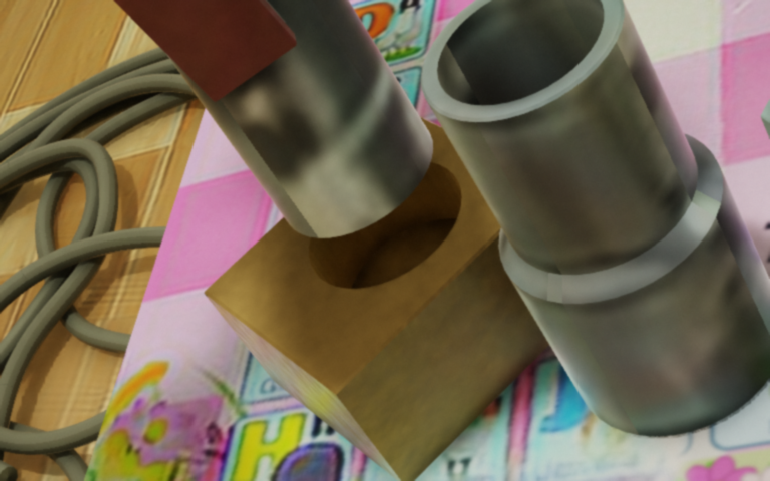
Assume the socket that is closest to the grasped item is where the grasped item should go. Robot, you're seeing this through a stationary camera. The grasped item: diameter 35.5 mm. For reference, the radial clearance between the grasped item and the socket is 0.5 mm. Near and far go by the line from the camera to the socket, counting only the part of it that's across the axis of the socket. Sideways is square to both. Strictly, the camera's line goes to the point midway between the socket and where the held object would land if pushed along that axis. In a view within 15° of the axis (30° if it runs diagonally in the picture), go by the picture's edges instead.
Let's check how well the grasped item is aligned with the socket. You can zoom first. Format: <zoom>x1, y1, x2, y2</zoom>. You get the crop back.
<zoom>190, 10, 530, 350</zoom>
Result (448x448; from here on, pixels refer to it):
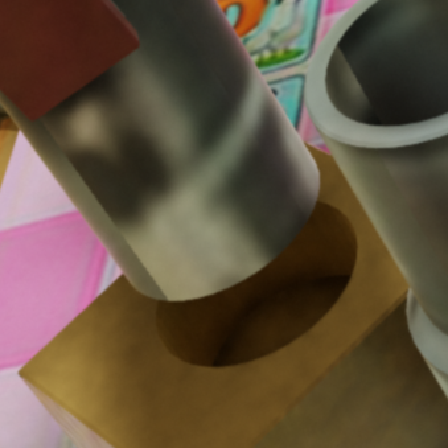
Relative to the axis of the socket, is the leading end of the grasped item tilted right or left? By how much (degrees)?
0°
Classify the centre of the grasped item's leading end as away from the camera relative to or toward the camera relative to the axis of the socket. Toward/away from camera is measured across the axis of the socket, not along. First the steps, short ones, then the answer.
Leading end at (220, 218), socket at (255, 280)
Gap along the axis ≈ 11.9 mm
Pushed straight in, it lands at (252, 267)
Its miss has a component of 12.3 px away from the camera
Scale that way ≈ 3.73 px/mm
Offset = 12.3 / 3.73 = 3.3 mm
Final answer: away
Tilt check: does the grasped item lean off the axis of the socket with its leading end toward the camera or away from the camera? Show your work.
If it were straight, the grasped item would be seen about 54° from end-on
It's seen about 56° from end-on
Its upper end leans 56 - 54 = 2° away from the camera, so its leading end points toward the camera
Final answer: toward
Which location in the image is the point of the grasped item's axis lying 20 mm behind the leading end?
(161, 129)
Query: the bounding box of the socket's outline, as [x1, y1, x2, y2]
[155, 199, 357, 366]
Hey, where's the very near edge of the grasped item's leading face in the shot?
(255, 272)
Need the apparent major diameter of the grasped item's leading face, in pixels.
221
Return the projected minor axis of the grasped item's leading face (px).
123
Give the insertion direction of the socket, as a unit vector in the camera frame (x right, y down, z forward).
[0.43, 0.65, 0.62]
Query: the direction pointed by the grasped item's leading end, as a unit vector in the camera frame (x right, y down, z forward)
[0.45, 0.67, 0.59]
